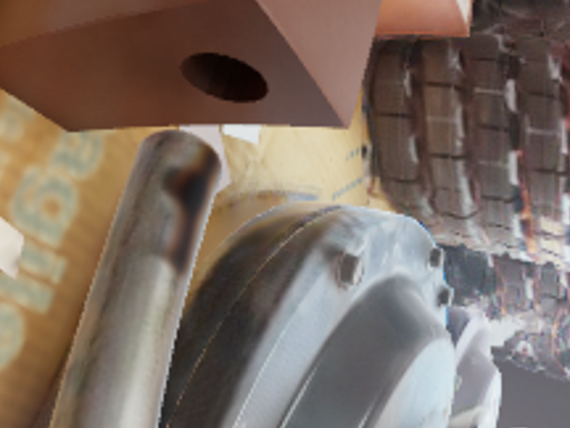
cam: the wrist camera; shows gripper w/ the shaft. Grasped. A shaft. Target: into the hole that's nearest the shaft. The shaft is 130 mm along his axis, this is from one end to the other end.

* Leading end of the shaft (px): (181, 149)
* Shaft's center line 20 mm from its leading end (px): (155, 250)
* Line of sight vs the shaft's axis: 51°
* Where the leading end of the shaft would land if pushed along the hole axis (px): (209, 72)
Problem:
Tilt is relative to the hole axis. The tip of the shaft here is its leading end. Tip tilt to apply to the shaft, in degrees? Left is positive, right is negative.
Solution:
-4°
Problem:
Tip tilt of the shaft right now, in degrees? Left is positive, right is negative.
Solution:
+4°
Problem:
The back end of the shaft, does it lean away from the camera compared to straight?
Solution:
No
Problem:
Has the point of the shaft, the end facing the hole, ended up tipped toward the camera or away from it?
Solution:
Away from it
